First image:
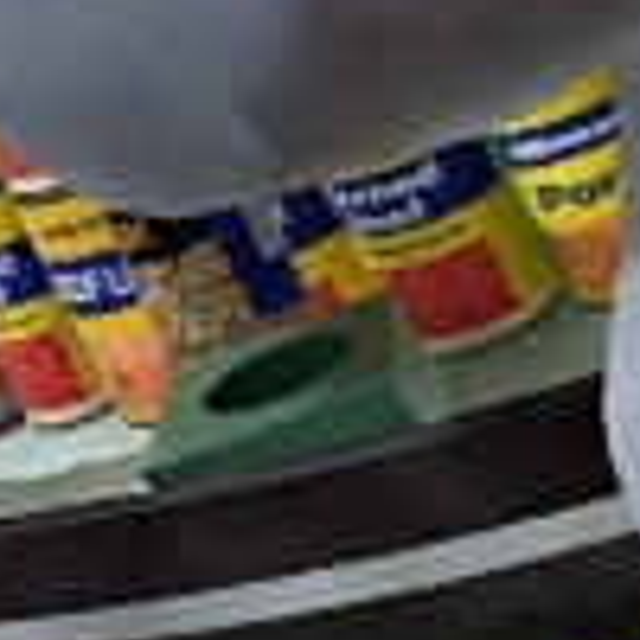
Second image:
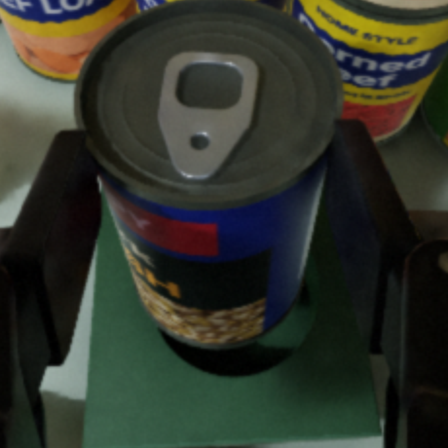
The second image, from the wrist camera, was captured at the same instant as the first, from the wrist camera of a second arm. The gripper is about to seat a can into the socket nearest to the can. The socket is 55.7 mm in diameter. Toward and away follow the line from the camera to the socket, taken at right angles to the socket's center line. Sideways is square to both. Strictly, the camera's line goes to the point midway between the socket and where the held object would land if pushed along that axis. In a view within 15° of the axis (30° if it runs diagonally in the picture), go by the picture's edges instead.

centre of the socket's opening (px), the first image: [278, 372]
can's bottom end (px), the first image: [242, 328]
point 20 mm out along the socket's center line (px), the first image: [245, 313]
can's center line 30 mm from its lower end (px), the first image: [196, 236]
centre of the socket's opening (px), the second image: [233, 282]
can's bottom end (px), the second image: [218, 259]
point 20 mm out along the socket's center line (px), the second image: [233, 265]
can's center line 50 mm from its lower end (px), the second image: [213, 171]
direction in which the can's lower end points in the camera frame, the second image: [0.02, 0.63, 0.77]
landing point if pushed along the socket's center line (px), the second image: [219, 272]
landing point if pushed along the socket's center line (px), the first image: [267, 372]

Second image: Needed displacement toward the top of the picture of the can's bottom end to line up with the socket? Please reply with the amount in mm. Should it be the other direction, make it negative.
-3.3

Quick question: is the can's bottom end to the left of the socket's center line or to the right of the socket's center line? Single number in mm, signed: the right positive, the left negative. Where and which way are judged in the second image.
-4.5

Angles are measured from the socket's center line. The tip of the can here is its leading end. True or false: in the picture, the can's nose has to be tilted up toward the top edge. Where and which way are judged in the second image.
True

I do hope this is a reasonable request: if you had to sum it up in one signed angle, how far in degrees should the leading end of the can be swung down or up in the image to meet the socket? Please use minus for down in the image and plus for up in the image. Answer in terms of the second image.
+8°

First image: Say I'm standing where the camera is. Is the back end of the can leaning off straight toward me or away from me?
Away

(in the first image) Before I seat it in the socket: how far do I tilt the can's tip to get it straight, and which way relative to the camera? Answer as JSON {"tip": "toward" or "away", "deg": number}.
{"tip": "away", "deg": 7}
